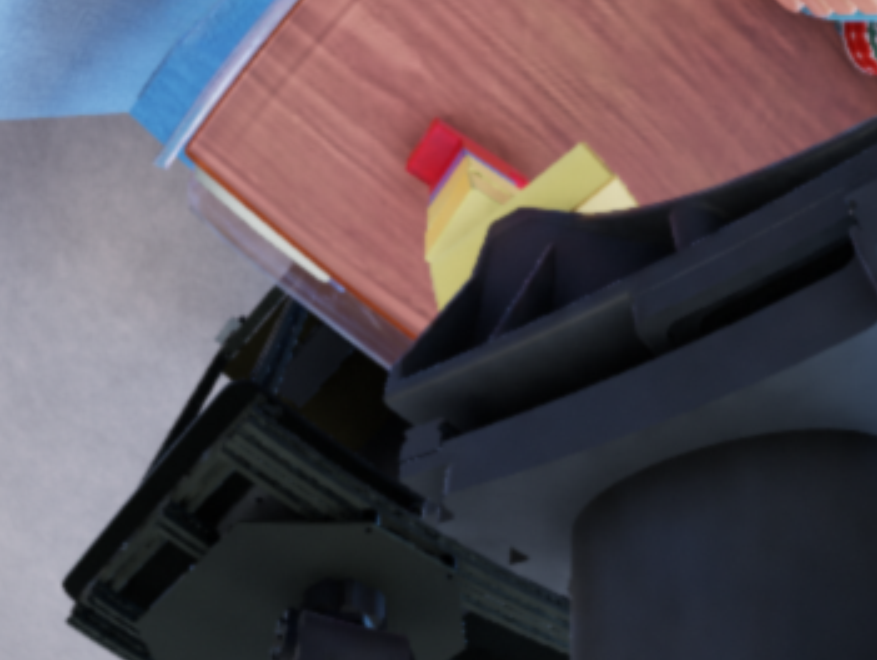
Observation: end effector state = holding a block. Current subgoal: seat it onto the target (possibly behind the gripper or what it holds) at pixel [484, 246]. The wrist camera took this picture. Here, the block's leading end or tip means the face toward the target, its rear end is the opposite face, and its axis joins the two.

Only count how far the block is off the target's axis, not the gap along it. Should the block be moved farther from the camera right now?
Yes
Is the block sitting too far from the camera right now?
No
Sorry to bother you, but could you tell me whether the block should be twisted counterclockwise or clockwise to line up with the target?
Counterclockwise
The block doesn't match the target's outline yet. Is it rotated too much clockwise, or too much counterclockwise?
It's rotated too much clockwise.
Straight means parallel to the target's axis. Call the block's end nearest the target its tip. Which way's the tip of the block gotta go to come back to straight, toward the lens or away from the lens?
Away
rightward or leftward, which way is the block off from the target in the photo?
rightward
